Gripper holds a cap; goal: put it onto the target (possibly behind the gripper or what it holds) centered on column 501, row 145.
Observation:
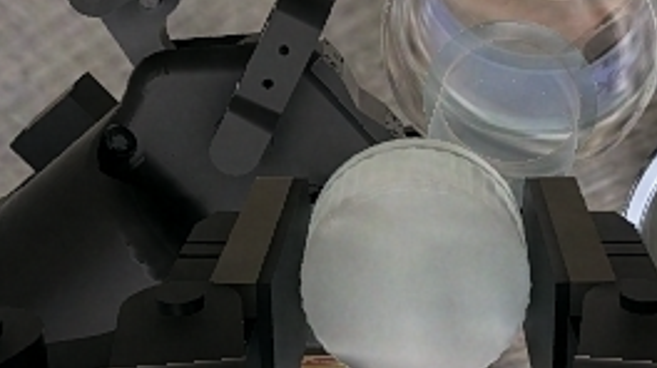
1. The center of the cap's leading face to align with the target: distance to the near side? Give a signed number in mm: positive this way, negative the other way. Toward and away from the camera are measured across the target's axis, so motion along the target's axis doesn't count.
-0.7
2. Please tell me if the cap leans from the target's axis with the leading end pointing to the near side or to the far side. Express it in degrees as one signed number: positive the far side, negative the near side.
+12
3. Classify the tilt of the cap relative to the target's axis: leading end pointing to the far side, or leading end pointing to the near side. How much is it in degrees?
12° to the far side
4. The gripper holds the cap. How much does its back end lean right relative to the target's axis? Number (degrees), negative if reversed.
+5
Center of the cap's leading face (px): (416, 241)
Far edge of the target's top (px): (485, 207)
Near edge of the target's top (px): (517, 79)
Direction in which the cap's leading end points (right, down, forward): [-0.01, -0.33, 0.94]
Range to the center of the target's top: 19.1 cm
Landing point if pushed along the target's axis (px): (447, 130)
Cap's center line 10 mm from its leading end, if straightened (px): (405, 282)
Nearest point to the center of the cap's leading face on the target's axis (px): (479, 259)
